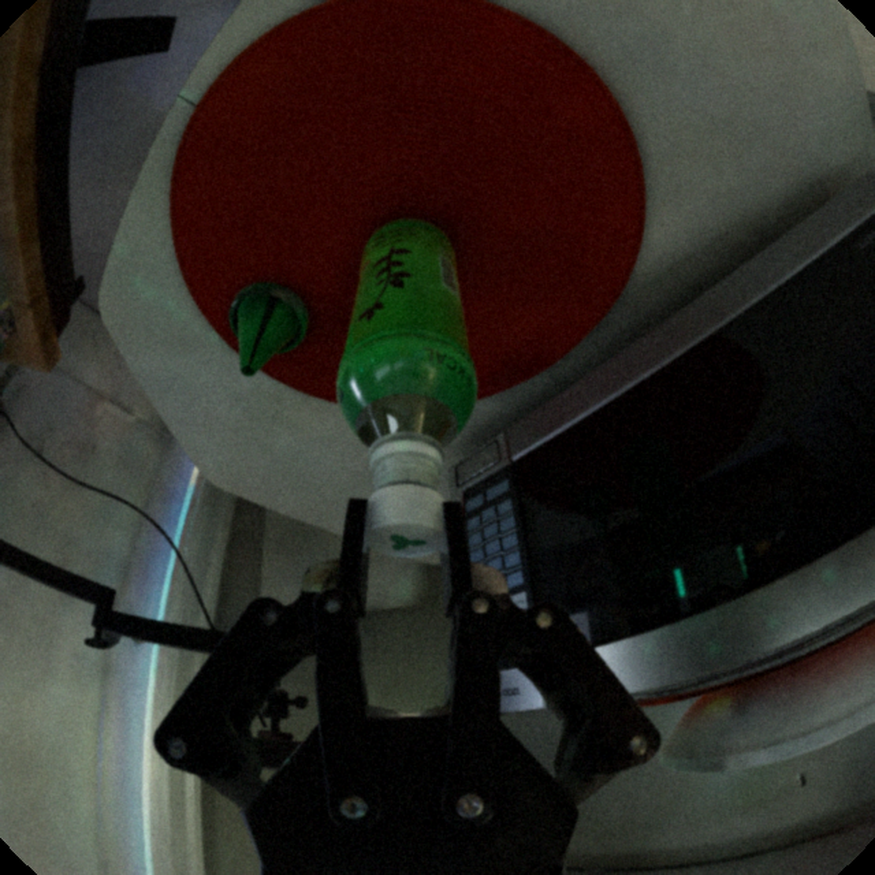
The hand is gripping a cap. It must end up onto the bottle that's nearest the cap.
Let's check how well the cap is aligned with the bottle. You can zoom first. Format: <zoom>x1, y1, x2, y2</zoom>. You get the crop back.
<zoom>330, 440, 470, 580</zoom>
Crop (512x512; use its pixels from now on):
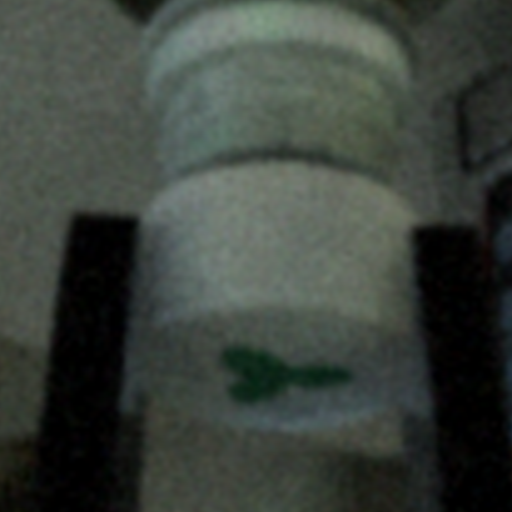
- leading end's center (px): (279, 235)
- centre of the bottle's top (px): (280, 204)
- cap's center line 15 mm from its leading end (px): (278, 364)
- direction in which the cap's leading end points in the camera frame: [-0.04, -0.77, 0.64]
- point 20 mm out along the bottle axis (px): (282, 374)
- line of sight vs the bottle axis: 60°
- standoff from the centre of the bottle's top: 5.6 mm
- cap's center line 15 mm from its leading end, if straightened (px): (280, 367)
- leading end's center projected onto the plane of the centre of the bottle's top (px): (278, 190)
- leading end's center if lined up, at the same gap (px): (281, 250)
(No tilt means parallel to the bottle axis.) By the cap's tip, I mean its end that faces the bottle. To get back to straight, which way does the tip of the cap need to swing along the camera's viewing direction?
Toward the camera
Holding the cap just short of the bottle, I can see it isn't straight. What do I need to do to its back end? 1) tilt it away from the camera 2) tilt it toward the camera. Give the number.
1
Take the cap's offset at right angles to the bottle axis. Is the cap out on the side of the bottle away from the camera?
No
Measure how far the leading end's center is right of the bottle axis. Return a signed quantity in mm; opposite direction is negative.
-0.2
